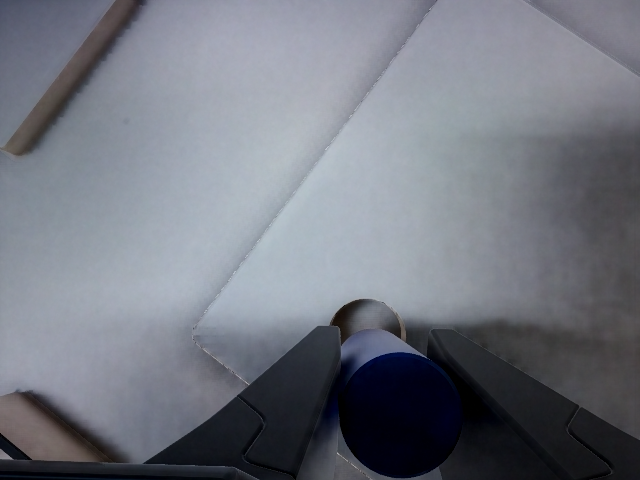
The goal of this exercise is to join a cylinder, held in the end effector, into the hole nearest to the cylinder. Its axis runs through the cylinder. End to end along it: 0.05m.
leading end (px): (373, 366)
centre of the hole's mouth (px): (366, 337)
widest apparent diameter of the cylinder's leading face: 78 px
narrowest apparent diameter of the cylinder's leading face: 76 px
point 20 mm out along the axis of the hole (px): (368, 346)
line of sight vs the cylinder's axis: 8 degrees

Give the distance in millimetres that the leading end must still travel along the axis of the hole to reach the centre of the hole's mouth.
Hard to tell when looking along the axis: roughly 0 to 14 mm. A look from the side would settle it.
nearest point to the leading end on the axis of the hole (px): (366, 338)
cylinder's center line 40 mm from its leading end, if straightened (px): (380, 401)
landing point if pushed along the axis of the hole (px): (373, 365)

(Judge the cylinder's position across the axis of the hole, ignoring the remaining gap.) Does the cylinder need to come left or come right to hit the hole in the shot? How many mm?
Left, 1 mm

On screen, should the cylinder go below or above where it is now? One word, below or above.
above

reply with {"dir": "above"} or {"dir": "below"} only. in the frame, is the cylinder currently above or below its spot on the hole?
{"dir": "below"}

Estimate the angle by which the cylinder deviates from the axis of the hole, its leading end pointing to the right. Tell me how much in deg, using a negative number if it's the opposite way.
-3

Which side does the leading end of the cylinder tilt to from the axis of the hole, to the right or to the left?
left
